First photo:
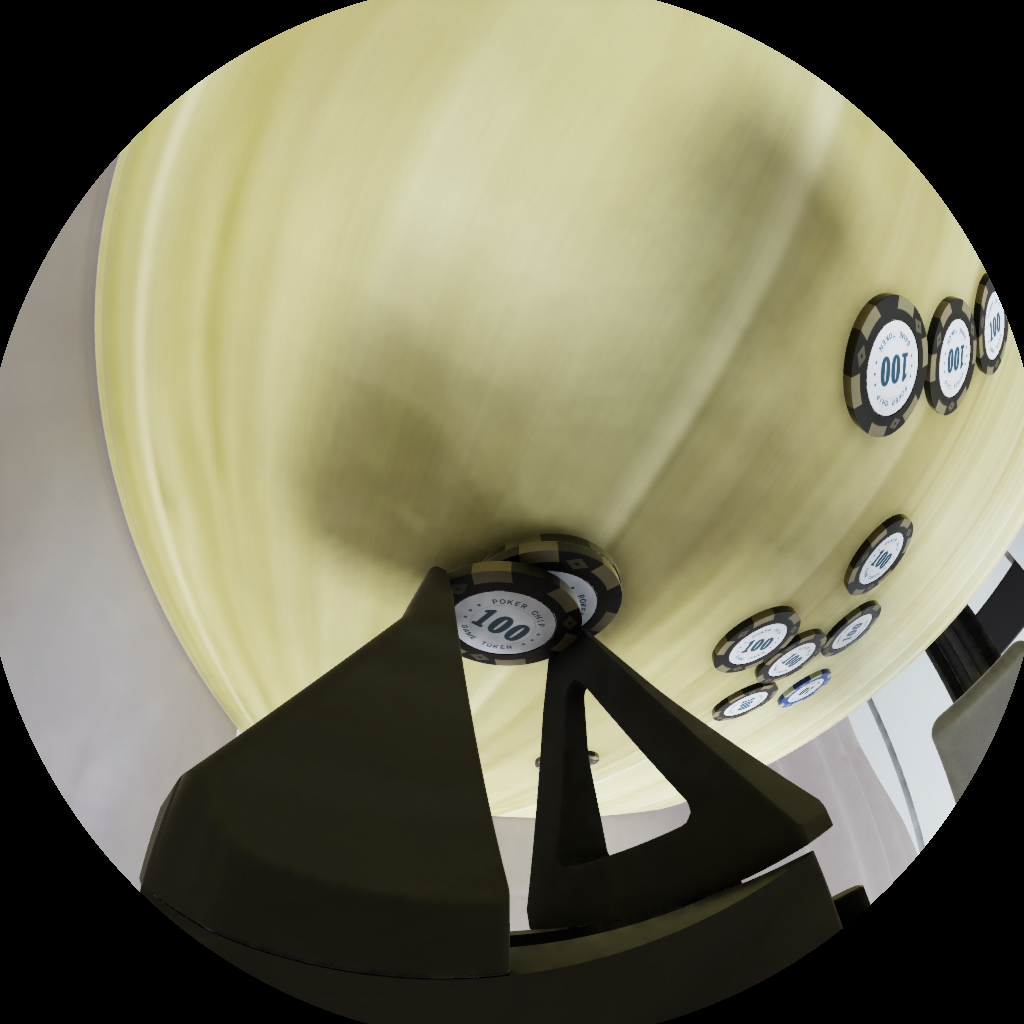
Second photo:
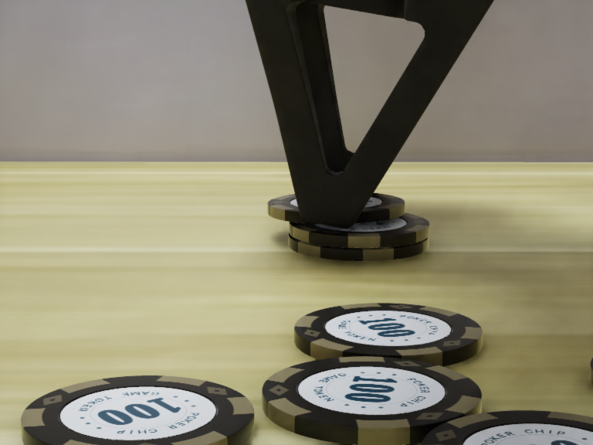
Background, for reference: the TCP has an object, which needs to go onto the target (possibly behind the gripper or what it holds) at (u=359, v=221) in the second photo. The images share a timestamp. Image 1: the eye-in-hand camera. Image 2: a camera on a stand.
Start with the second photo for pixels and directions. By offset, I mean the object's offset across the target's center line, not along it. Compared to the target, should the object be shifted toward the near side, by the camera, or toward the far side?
Toward the near side, 8.8 mm.

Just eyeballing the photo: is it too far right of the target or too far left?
It's too far left.

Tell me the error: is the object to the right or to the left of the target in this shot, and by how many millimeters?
To the left, 6.7 millimeters
